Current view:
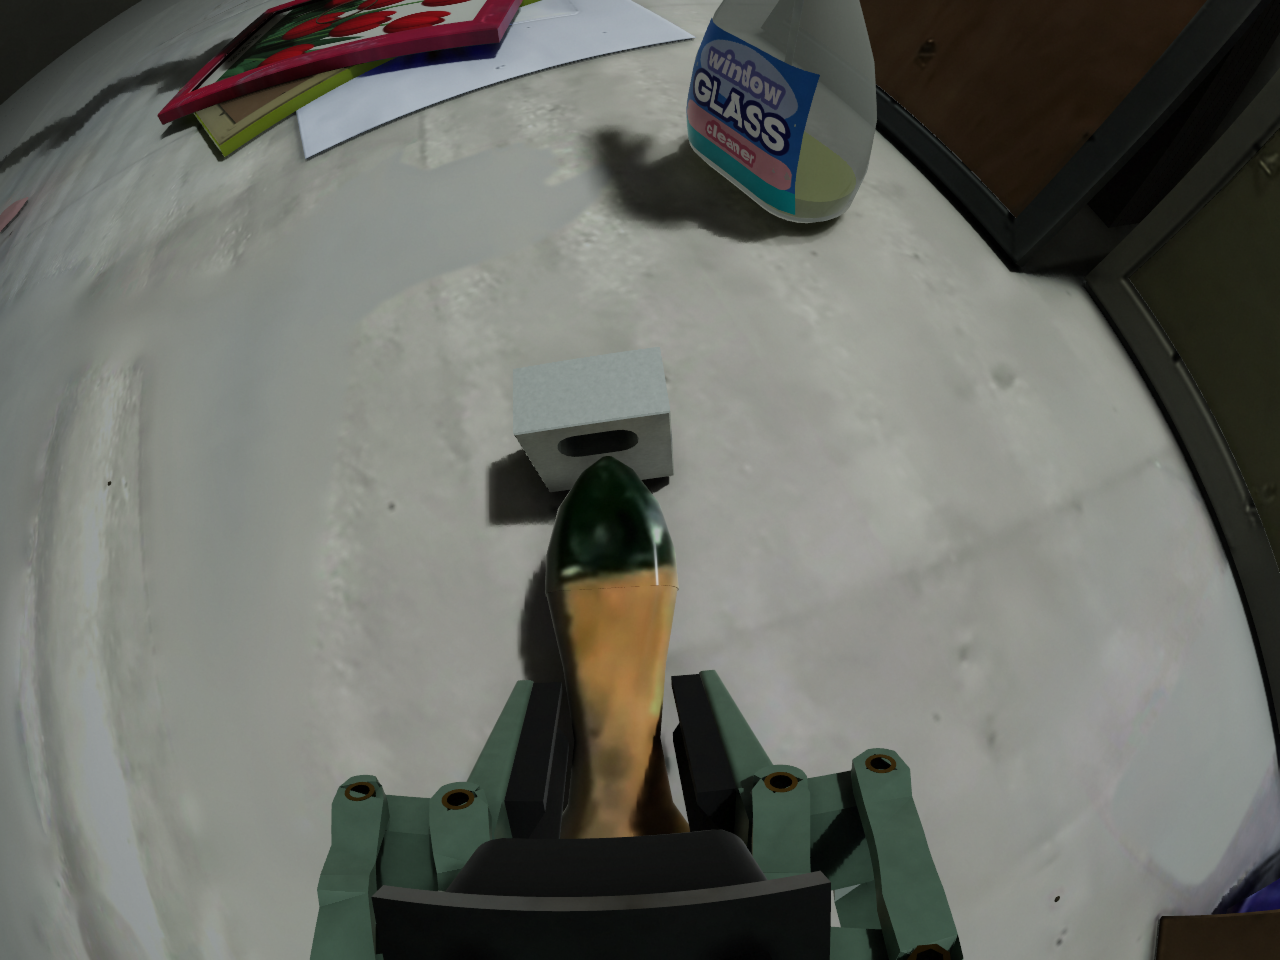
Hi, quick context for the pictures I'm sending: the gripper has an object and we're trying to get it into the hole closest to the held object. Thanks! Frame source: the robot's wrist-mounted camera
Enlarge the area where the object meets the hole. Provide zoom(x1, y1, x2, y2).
zoom(360, 280, 840, 760)
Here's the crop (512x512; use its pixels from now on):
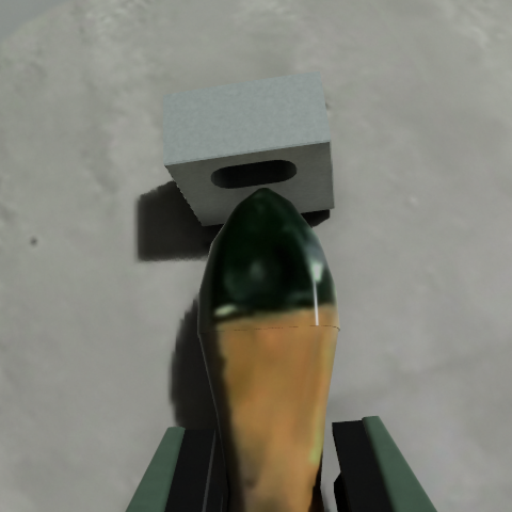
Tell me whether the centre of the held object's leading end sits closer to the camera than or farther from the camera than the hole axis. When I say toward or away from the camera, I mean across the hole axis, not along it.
closer
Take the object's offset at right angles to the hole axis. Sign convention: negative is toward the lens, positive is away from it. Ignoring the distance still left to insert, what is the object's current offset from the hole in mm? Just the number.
-4.0
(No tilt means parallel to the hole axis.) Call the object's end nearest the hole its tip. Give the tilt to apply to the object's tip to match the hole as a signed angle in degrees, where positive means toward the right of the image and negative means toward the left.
-4°
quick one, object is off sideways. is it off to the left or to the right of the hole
to the right
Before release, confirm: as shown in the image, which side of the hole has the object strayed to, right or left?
Right
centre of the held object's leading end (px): (264, 190)
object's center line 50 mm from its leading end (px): (269, 366)
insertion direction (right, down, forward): [-0.11, -0.92, 0.38]
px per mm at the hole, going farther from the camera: 1.5
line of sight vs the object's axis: 65°
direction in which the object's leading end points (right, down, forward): [-0.05, -0.92, 0.39]
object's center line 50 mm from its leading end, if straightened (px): (282, 366)
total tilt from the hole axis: 4°
